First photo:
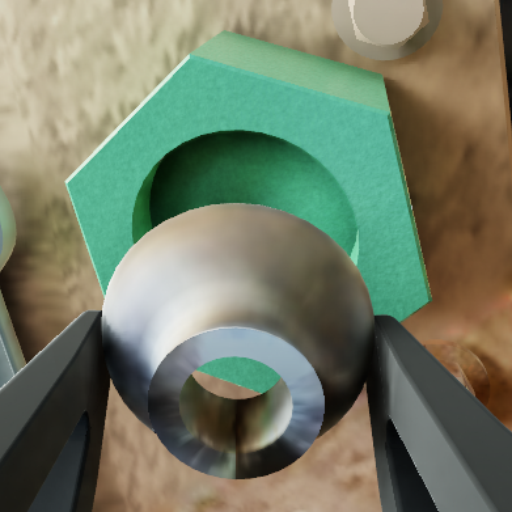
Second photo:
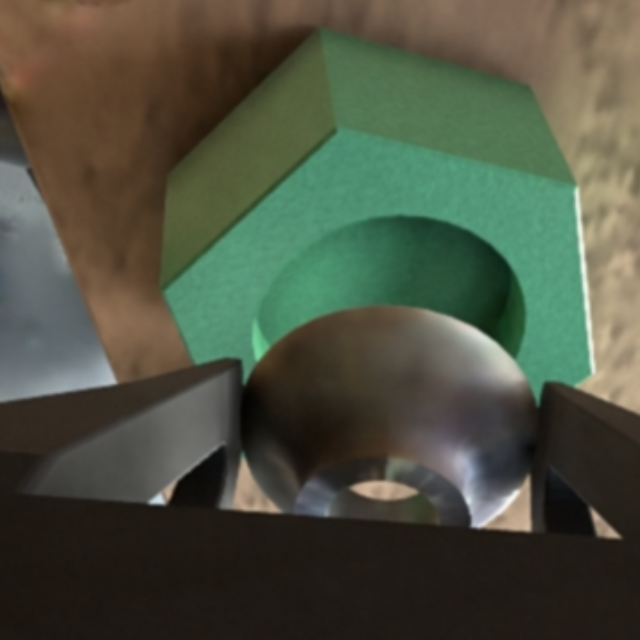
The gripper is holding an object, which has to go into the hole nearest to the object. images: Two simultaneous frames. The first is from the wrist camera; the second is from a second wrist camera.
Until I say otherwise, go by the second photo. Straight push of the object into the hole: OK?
No. Swing the object's back end 9 degrees to the right, pivoting on its leading end. Shift the object 3 mm to the right and 4 mm away from the viewer. Then push it straight in.
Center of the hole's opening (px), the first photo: x=241, y=240
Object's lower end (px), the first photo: x=237, y=321
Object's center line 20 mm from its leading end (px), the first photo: x=235, y=404
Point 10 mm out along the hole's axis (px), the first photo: x=232, y=263
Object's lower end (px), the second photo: x=388, y=418
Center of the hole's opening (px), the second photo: x=390, y=335
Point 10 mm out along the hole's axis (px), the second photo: x=397, y=374
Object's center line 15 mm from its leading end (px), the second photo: x=383, y=492
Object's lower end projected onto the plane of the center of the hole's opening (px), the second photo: x=372, y=320
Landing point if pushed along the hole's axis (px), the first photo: x=257, y=255
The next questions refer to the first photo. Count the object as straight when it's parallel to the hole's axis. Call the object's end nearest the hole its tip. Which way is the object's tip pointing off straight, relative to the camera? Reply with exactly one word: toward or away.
away
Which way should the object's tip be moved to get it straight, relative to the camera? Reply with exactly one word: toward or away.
toward
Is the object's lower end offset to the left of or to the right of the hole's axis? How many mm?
Right, 4 mm
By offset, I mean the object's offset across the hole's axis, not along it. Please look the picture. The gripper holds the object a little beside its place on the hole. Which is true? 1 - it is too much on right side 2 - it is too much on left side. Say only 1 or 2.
1
